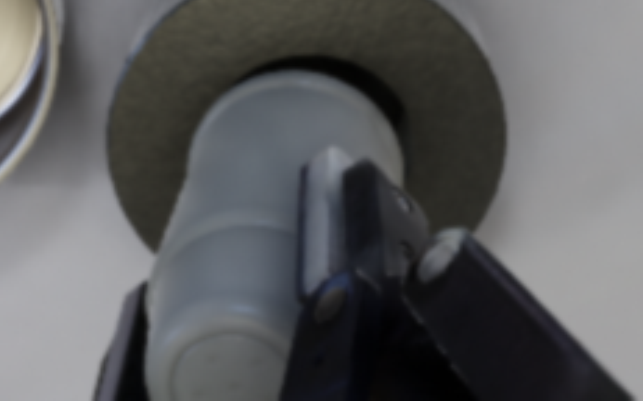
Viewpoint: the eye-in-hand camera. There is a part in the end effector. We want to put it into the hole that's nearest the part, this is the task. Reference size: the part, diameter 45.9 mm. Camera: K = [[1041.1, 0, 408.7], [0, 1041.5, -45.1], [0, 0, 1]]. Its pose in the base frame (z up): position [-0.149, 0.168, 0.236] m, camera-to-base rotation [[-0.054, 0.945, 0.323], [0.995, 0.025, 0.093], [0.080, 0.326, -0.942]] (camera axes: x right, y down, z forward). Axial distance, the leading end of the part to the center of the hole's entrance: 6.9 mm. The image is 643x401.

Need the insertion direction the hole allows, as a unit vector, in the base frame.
[0.00, 0.00, -1.00]
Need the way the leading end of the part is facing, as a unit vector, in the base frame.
[0.05, 0.11, -0.99]
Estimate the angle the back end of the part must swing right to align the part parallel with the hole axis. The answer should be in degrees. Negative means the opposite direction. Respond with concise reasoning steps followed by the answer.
Leading end at (297, 166)
50 mm back along its center line: (259, 303)
If it were straight, that would be at (291, 317)
The difference has a component of 32.8 px left
At about 5.87 px/mm, that's 32.8 / 5.87 = 5.6 mm
Its back end leans asin(5.6 / 50) = 6° that way, so its leading end points right
Answer: 6
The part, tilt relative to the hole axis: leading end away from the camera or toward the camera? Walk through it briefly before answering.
Leading end at (297, 166)
50 mm back along its center line: (259, 303)
If it were straight, that would be at (291, 317)
The difference has a component of 12.4 px toward the camera
At about 4.87 px/mm, that's 12.4 / 4.87 = 2.5 mm
Its back end leans asin(2.5 / 50) = 3° that way, so its leading end points away from the camera
Answer: away
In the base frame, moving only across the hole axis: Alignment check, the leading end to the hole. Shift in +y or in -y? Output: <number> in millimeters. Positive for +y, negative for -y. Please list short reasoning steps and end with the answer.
Move right ≈ 2.5 mm, along [0.00, 1.00, 0.00]
Move away from the camera ≈ -0.1 mm, along [1.00, 0.00, 0.00]
y: 2.5 × 1.0 + -0.1 × 0.0 = 2.5 mm
Answer: 2.5
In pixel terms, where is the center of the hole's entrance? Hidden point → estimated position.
(309, 150)
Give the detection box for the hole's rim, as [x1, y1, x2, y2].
[203, 54, 413, 239]
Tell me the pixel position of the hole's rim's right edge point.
(413, 151)
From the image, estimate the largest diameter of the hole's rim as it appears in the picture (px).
210 px
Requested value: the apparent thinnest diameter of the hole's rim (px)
184 px
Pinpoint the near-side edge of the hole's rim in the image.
(312, 54)
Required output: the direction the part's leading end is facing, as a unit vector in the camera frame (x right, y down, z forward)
[0.03, -0.27, 0.96]
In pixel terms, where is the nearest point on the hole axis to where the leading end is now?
(309, 166)
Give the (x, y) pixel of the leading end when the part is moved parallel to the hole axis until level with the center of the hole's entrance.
(298, 150)
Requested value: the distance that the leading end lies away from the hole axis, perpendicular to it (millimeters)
2.6 mm
